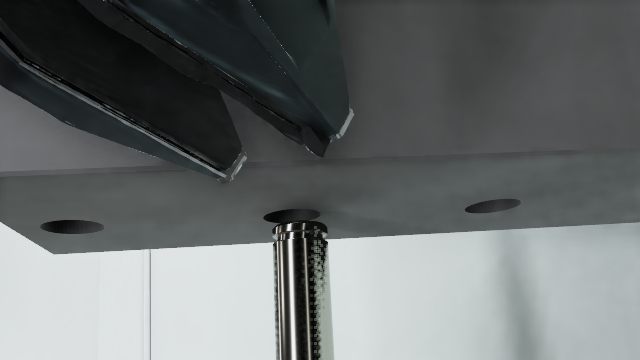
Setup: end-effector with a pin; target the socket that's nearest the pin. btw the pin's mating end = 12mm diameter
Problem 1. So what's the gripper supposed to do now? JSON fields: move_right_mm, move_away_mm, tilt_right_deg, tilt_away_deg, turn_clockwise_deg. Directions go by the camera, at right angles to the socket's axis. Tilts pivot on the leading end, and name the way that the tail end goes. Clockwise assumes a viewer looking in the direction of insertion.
{"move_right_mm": -1.5, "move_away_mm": 1.6, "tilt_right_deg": 2, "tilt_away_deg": 0, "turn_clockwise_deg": 0}
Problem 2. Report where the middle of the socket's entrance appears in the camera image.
(292, 216)
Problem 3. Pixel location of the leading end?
(299, 226)
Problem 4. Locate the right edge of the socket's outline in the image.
(320, 214)
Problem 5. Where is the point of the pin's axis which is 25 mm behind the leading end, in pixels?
(304, 345)
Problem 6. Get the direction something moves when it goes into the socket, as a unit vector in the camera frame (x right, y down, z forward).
[-0.08, -0.95, 0.29]
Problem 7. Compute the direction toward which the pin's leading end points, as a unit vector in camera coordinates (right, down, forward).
[-0.05, -0.95, 0.30]
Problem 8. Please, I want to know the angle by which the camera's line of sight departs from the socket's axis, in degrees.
76 degrees
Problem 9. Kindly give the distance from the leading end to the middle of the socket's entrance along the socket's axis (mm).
3 mm
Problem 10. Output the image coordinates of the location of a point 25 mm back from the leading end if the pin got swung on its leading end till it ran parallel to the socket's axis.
(308, 344)
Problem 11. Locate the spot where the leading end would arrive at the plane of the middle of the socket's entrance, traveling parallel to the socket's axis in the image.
(298, 214)
